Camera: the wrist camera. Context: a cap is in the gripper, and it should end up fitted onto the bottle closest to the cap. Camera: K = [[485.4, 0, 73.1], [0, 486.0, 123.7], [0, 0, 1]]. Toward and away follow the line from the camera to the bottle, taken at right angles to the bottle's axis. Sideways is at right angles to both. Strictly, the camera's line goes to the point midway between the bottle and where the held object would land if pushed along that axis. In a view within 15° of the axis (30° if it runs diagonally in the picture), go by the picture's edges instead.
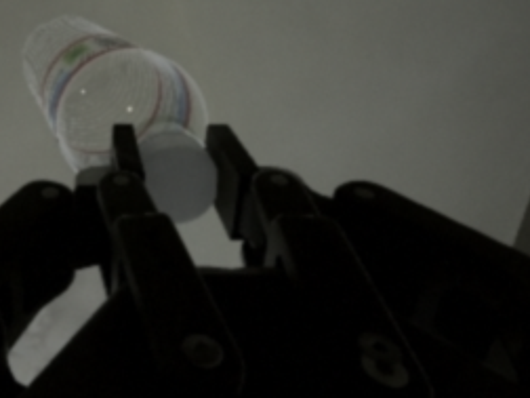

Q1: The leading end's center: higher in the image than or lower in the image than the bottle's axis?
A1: Lower

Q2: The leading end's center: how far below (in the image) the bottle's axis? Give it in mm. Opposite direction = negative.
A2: +2

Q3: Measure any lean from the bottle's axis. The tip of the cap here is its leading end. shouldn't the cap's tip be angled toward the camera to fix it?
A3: yes

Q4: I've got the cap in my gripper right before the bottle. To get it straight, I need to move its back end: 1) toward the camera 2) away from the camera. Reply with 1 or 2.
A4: 2

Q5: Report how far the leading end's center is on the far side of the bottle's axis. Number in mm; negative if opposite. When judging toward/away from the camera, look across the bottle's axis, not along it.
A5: -1

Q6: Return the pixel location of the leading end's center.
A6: (168,169)

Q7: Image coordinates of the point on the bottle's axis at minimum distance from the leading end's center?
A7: (175,167)

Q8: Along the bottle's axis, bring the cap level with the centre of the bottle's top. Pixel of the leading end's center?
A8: (155,156)
